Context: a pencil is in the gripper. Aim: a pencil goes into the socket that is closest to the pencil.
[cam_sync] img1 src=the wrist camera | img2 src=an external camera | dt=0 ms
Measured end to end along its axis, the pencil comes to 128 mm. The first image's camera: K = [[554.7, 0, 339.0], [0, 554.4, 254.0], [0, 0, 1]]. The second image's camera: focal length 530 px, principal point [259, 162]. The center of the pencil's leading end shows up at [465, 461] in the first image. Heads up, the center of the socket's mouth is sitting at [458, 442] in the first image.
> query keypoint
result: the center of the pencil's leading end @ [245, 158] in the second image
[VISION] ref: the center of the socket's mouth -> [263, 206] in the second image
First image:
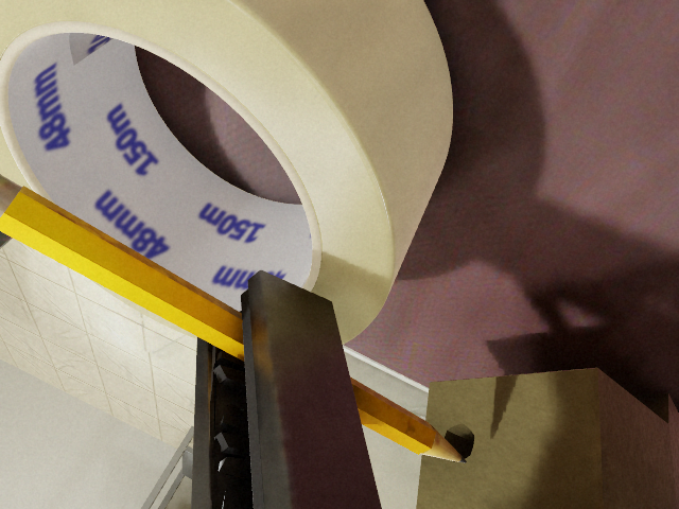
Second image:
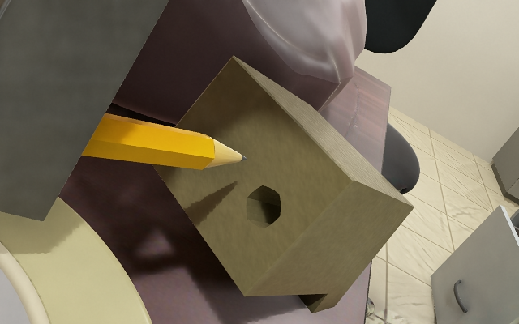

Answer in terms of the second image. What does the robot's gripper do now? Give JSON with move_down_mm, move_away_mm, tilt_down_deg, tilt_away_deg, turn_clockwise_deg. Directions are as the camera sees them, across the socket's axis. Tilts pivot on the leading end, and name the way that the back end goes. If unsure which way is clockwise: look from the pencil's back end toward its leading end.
{"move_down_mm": 9.9, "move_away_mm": -3.8, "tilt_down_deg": -6, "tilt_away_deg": 1, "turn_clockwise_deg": 0}
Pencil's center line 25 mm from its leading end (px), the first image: [401, 426]
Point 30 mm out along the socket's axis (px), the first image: [390, 410]
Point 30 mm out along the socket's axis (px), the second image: [186, 188]
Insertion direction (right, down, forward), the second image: [0.52, 0.19, 0.83]
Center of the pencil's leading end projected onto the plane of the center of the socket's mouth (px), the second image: [262, 165]
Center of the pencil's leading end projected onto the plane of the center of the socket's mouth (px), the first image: [482, 469]
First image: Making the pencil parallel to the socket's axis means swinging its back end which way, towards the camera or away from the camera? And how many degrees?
5° towards
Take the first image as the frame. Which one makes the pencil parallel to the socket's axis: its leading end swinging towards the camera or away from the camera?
Away
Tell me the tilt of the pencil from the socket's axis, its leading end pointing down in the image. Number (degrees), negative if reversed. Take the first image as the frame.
4
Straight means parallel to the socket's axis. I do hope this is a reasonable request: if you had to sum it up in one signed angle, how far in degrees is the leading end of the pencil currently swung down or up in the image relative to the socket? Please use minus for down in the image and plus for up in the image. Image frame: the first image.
-4°
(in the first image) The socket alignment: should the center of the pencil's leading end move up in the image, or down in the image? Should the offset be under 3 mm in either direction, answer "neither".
Up
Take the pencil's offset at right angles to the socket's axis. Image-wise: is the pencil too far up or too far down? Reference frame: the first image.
Too far down
